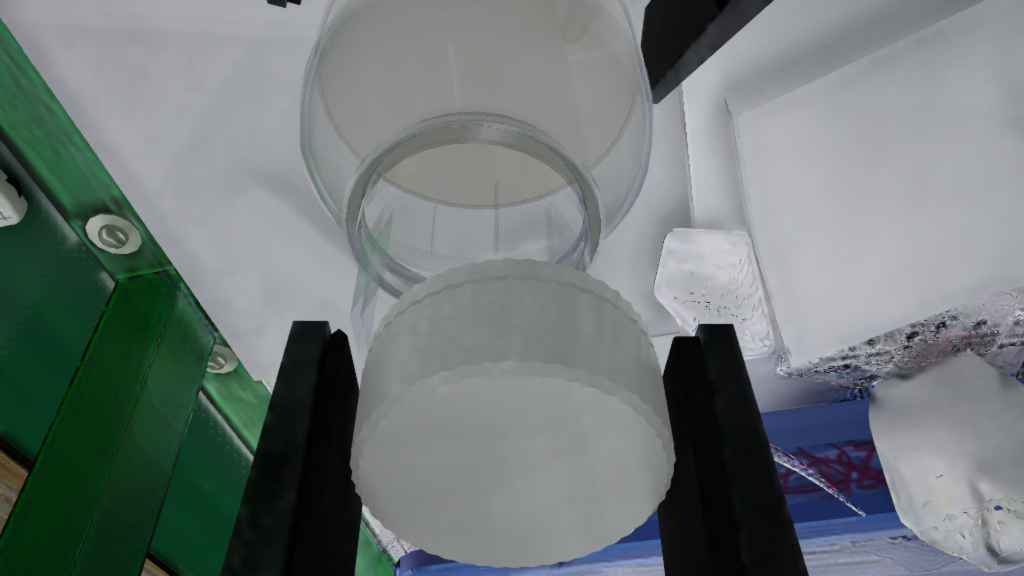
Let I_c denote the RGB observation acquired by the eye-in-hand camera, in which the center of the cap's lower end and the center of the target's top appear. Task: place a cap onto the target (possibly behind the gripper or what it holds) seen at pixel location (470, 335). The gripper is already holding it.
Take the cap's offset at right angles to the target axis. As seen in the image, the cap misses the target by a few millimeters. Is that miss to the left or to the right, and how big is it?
To the right, 6 mm
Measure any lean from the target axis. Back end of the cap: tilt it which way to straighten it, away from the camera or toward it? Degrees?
Away from the camera, 5°
